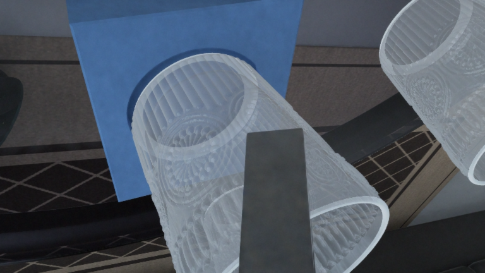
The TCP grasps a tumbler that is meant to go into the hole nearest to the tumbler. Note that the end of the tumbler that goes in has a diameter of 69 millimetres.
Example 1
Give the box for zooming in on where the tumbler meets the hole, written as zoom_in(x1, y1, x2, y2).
zoom_in(40, 0, 300, 260)
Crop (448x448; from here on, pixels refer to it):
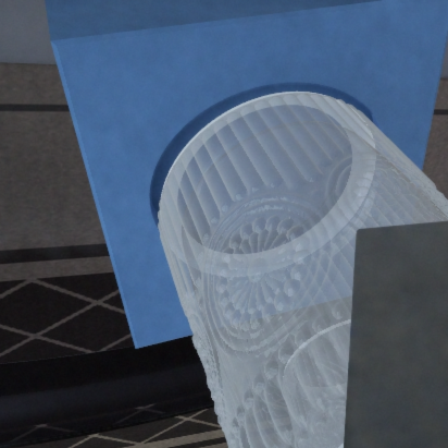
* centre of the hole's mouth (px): (274, 185)
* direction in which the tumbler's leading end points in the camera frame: [-0.45, -0.66, 0.61]
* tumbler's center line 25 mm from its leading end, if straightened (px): (294, 246)
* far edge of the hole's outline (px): (302, 255)
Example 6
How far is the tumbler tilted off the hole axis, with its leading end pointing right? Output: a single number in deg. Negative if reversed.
-7
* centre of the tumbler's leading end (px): (268, 184)
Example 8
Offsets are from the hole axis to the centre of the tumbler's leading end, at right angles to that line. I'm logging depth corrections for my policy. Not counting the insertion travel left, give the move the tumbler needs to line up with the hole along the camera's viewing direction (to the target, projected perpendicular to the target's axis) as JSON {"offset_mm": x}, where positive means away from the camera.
{"offset_mm": 7.2}
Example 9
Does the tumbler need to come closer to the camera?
No.
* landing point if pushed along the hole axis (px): (263, 171)
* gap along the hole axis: 6.0 mm
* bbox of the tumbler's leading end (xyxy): [159, 89, 365, 265]
